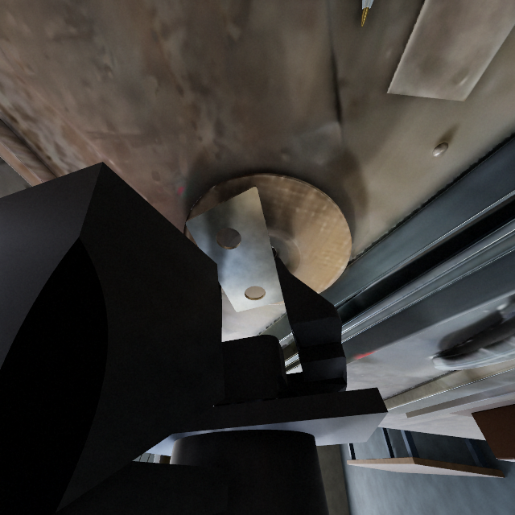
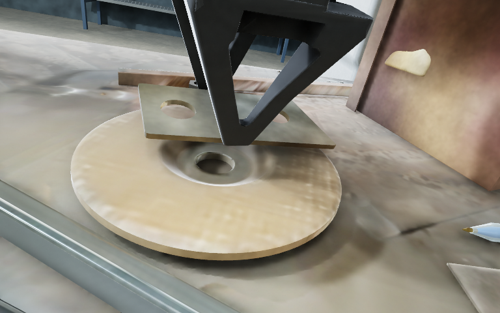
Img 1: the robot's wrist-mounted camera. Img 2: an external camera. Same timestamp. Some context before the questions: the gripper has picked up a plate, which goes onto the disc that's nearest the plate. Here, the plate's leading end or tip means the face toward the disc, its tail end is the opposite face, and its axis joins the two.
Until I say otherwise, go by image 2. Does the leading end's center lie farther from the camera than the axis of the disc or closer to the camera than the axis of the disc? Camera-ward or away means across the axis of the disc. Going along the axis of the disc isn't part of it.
farther
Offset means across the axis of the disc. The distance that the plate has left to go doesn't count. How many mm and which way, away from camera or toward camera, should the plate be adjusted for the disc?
15.2 mm toward the camera.
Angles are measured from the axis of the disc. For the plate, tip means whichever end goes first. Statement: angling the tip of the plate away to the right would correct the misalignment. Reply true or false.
true
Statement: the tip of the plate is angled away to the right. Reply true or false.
false
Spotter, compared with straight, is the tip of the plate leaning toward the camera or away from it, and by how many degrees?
Away from the camera, 8°
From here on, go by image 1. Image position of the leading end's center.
(244, 262)
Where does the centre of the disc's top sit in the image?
(263, 259)
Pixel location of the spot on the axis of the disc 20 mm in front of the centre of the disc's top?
(261, 275)
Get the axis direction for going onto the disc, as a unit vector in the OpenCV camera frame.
[0.11, -0.67, 0.73]
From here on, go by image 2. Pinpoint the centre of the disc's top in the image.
(217, 151)
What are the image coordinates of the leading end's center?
(237, 118)
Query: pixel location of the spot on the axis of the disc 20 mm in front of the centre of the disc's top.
(221, 119)
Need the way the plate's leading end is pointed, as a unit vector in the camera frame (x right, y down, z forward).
[-0.26, 0.76, 0.60]
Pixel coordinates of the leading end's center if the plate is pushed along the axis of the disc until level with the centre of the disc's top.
(234, 142)
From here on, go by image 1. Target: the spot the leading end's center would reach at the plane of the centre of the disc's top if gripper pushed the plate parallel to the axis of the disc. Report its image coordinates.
(246, 249)
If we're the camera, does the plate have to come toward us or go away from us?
away from us
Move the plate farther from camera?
Yes
